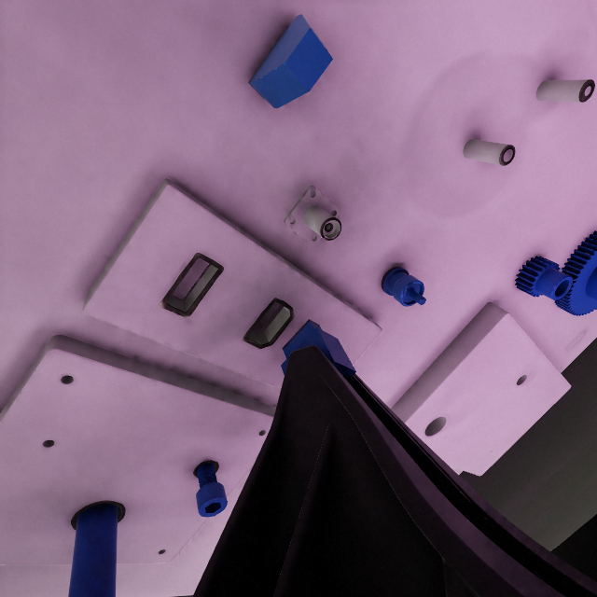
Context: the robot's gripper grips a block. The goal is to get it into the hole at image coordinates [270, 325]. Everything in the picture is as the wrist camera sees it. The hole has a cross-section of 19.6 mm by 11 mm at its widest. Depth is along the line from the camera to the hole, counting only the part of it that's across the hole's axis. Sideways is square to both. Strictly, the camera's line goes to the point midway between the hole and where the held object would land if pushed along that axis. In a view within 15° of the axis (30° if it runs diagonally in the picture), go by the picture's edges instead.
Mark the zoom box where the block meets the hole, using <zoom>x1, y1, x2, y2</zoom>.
<zoom>200, 260, 340, 400</zoom>
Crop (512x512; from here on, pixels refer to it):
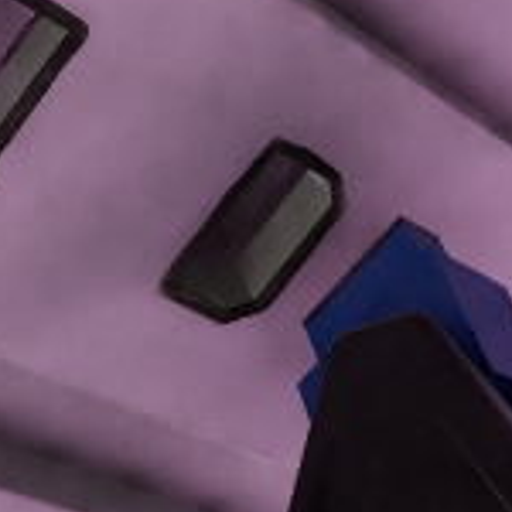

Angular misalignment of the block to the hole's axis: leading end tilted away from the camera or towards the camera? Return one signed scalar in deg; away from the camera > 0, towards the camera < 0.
-2.6

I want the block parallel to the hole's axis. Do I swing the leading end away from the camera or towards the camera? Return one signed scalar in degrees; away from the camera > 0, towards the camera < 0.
2.6

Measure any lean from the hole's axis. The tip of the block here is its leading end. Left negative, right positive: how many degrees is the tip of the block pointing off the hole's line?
7.0°

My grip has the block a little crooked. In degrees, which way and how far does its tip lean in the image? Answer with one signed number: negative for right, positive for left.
-7.0°

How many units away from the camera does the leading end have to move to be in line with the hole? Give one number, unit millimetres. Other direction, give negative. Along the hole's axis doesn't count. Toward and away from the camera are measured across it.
-7

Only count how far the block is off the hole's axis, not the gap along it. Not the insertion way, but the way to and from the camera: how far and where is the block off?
7 mm too far from the camera

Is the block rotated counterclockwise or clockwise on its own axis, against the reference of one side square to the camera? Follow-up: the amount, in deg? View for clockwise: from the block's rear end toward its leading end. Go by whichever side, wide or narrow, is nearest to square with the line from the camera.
counterclockwise, 29.4 deg

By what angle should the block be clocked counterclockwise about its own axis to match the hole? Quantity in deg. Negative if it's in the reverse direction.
-1.5

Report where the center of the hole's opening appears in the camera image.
[259, 238]

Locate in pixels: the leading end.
[375, 282]

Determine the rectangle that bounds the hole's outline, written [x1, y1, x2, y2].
[176, 154, 333, 311]

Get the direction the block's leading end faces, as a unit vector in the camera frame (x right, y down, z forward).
[-0.29, -0.57, 0.77]

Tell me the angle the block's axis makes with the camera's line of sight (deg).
45.5 deg

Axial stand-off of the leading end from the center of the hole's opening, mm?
9 mm

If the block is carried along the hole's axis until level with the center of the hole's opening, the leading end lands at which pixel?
[344, 236]

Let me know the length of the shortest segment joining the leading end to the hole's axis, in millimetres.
10 mm
